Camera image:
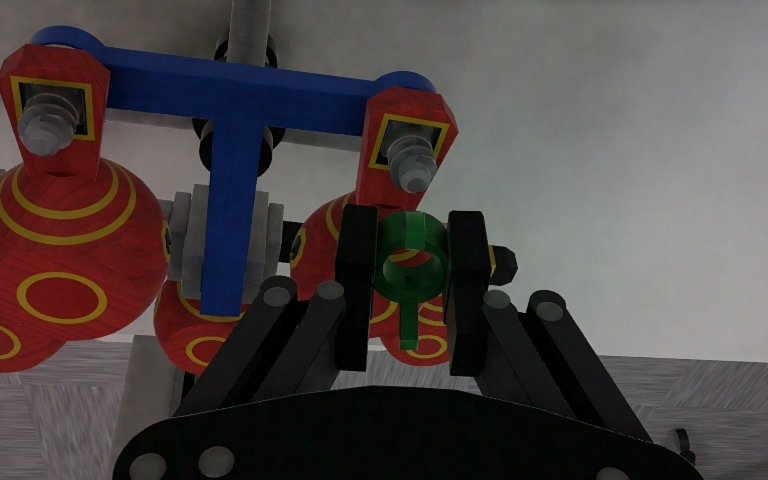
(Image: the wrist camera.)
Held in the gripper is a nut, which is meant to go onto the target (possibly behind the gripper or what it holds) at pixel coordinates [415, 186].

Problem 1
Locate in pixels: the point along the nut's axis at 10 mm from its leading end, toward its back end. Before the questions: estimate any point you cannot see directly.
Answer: (410,270)
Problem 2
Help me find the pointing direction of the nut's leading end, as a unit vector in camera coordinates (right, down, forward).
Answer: [0.00, -0.59, 0.81]
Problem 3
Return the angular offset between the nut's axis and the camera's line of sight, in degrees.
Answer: 36
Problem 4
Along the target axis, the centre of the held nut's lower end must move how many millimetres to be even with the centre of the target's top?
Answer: 10.7 mm
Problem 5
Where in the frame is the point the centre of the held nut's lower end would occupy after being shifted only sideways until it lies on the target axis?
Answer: (420,218)
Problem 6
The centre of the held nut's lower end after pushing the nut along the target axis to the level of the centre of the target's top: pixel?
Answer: (405,210)
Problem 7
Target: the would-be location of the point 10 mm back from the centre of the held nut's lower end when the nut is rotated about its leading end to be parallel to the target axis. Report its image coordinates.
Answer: (413,275)
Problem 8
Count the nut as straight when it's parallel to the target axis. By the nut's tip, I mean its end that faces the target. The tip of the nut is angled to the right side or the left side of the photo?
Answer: It is angled to the right side.
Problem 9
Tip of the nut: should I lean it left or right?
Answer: Left.
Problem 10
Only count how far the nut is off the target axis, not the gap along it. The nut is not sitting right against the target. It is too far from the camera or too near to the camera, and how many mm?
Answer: Too far from the camera, by 6.9 mm.
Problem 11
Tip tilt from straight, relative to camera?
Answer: 9° away from the camera.
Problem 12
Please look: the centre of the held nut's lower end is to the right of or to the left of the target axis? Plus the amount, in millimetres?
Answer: 3.1 mm left
